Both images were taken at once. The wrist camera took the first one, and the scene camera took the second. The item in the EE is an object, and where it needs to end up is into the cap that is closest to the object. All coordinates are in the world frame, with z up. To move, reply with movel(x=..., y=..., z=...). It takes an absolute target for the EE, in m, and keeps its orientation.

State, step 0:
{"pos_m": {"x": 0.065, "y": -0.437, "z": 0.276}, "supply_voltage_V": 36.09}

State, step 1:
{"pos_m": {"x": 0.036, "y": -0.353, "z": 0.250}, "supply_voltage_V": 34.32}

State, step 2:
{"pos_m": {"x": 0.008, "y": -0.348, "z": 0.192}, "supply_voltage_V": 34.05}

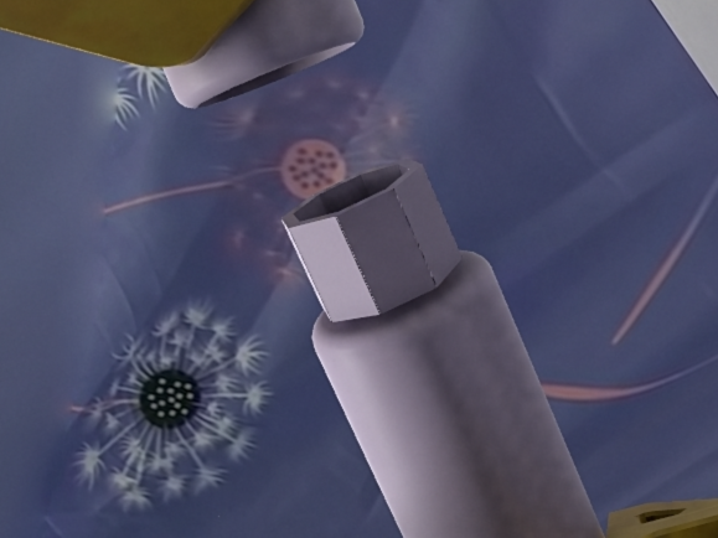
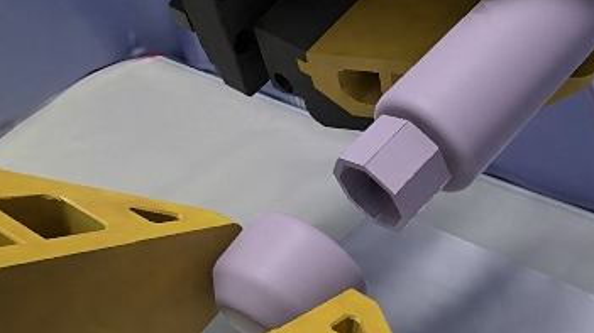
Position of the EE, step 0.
{"x": 0.065, "y": -0.437, "z": 0.276}
